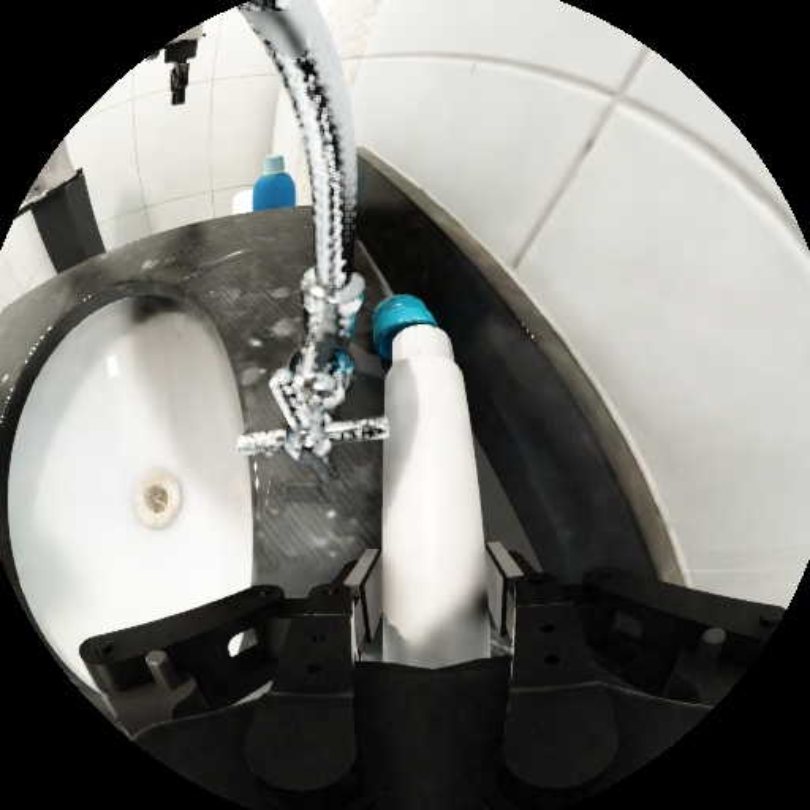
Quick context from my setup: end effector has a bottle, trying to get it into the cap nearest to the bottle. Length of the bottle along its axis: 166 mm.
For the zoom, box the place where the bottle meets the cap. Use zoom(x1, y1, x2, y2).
zoom(220, 260, 570, 610)
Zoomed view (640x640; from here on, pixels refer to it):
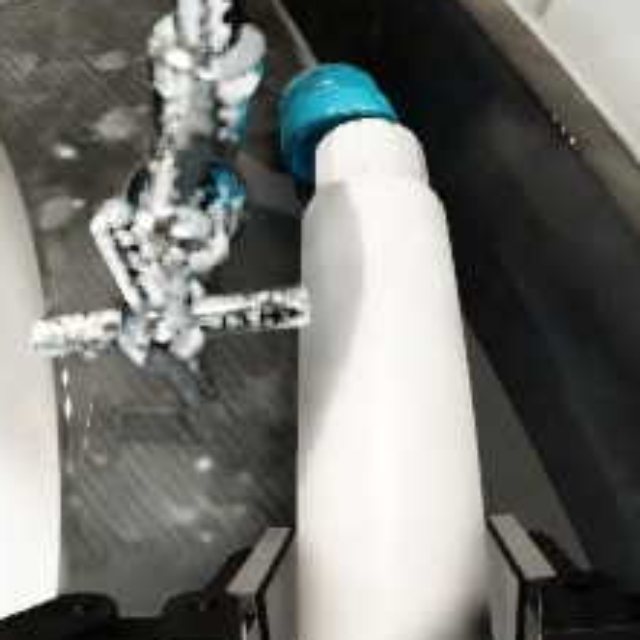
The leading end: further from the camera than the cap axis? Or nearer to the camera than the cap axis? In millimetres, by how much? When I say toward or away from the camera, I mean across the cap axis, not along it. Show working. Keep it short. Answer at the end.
Leading end at (369, 158), cap at (345, 152)
Gap along the axis ≈ 7.5 mm
Pushed straight in, it lands at (362, 140)
Its miss has a component of 5.4 px nearer to the camera
Scale that way ≈ 1.9 px/mm
Offset = 5.4 / 1.9 = 2.8 mm
Answer: 2.8 mm nearer
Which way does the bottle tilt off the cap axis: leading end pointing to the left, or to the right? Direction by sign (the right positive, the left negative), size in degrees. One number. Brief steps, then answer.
Leading end at (369, 158)
50 mm back along its center line: (378, 298)
If it were straight, that would be at (418, 302)
The difference has a component of 36.7 px to the left
At about 3.82 px/mm, that's 36.7 / 3.82 = 9.6 mm
Its tail end leans asin(9.6 / 50) = 11° that way, so its leading end points to the right
Answer: +11
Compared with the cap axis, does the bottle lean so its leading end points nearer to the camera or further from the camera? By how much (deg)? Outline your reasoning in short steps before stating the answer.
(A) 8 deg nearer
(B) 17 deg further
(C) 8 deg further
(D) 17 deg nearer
If it were straight, the bottle would be seen about 54° from end-on
It's seen about 46° from end-on
Its tail end leans 54 - 46 = 8° nearer to the camera, so its leading end points further from the camera
Answer: C
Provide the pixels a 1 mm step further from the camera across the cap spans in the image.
1.9
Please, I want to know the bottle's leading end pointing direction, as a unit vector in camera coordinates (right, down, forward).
[-0.02, -0.84, 0.55]
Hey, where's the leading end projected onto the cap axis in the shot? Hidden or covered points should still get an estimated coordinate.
(351, 169)
